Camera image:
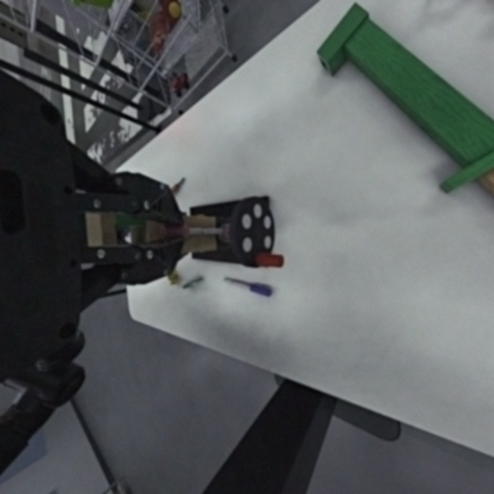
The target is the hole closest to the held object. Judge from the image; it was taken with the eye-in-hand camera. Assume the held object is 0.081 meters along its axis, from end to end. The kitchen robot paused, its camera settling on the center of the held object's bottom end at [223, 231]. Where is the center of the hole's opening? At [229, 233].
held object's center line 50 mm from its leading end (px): [190, 231]
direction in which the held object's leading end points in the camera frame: [0.62, -0.07, 0.78]
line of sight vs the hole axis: 42.4°
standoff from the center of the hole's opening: 9.4 mm
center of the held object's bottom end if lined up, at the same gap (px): [224, 233]
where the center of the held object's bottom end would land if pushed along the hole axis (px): [228, 230]
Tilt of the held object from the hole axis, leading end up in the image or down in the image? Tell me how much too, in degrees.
down, 0.6°
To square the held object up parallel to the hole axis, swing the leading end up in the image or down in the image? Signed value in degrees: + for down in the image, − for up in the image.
-0.6
